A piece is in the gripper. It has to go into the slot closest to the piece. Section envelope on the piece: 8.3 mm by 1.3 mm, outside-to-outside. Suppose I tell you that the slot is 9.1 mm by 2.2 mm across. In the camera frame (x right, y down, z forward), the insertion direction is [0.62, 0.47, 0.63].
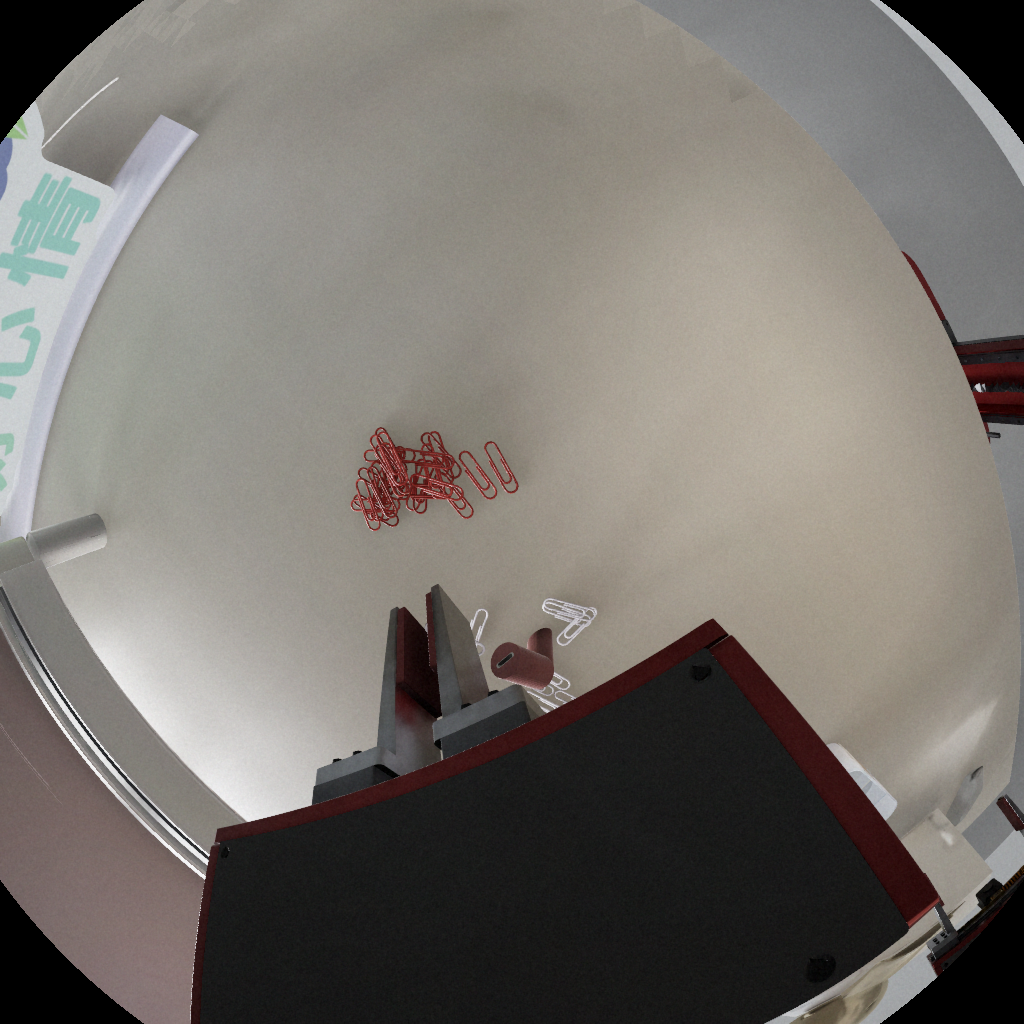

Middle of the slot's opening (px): (505, 660)
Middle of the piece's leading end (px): (483, 653)
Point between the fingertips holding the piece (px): (430, 618)
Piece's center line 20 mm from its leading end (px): (445, 634)
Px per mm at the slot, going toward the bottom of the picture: 2.1
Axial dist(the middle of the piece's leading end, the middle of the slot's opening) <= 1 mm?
No
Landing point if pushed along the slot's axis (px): (504, 660)
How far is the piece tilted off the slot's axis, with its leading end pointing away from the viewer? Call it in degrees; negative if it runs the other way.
-17
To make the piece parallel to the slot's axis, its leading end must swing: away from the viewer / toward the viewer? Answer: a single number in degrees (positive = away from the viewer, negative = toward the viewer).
17
